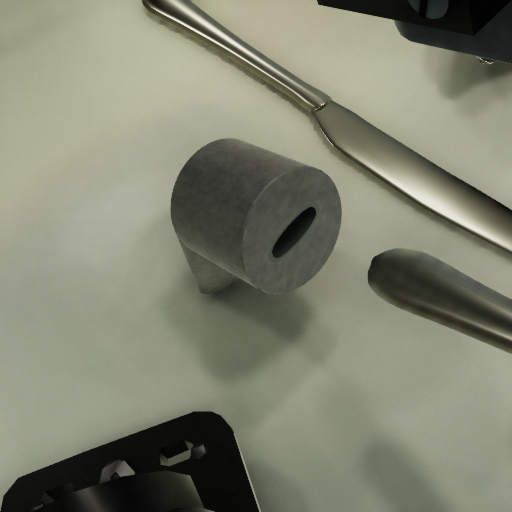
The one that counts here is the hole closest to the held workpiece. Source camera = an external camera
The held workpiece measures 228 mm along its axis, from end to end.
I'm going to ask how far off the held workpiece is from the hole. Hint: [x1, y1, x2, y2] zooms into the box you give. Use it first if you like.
[202, 150, 512, 460]
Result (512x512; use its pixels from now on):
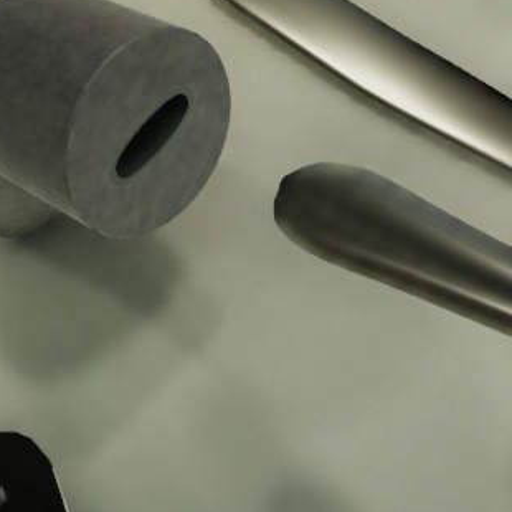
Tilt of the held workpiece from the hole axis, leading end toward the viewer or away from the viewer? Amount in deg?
away, 1 deg
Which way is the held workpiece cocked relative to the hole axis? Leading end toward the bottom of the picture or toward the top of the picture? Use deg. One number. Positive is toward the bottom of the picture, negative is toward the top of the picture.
0
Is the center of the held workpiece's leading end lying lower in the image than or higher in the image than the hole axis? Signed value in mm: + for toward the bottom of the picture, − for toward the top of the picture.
-2
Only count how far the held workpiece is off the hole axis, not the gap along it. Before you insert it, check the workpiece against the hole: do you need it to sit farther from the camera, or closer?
Closer
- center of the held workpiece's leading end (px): x=286, y=186
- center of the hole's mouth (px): x=152, y=135
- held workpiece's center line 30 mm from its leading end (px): x=435, y=255
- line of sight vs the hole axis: 47 deg
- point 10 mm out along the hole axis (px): x=191, y=154
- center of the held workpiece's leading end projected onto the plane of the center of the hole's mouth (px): x=171, y=133
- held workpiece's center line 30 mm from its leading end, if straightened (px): x=436, y=257
